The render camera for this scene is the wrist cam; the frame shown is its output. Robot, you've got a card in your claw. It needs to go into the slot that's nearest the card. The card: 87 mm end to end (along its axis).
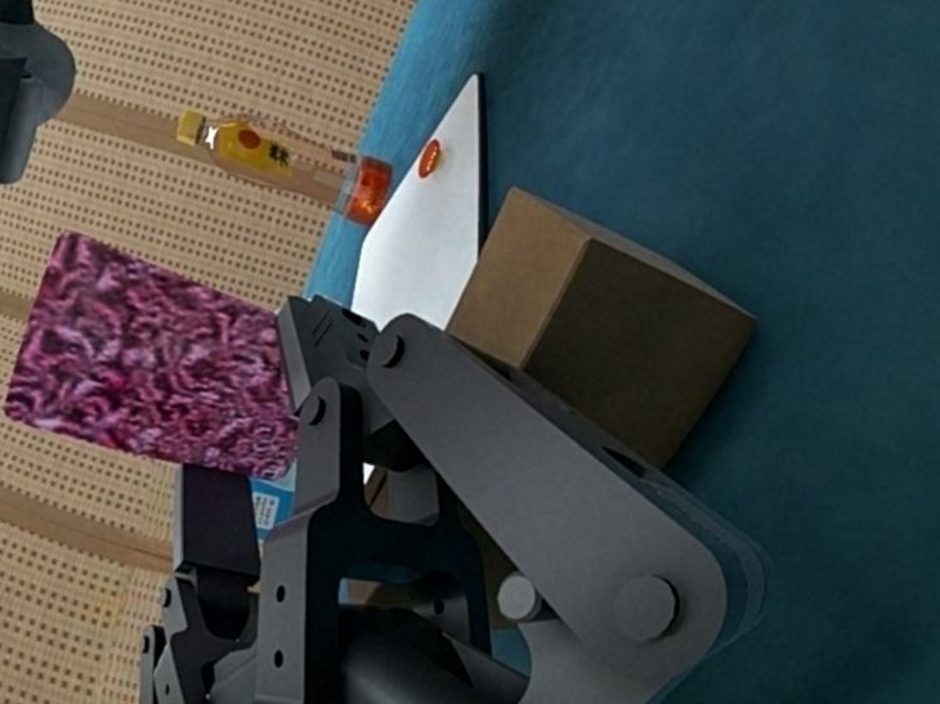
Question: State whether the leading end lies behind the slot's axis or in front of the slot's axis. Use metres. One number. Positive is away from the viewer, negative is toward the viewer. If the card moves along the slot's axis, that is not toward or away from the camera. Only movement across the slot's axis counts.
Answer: 0.0279
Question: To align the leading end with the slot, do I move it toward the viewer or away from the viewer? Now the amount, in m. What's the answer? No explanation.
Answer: toward, 0.0279 m
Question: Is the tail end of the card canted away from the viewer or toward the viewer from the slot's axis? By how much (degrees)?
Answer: toward, 23 deg
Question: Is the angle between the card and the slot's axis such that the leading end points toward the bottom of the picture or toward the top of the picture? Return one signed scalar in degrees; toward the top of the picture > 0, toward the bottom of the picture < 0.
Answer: 1
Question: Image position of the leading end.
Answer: x=326, y=420
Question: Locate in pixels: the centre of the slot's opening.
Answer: x=402, y=445
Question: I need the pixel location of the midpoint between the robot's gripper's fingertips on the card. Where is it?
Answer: x=259, y=411
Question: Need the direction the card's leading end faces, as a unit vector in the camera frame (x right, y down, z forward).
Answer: [0.75, 0.35, 0.57]
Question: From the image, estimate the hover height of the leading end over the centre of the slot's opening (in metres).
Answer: 0.0140 m
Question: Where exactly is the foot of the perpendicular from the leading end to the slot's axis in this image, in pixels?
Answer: x=349, y=434
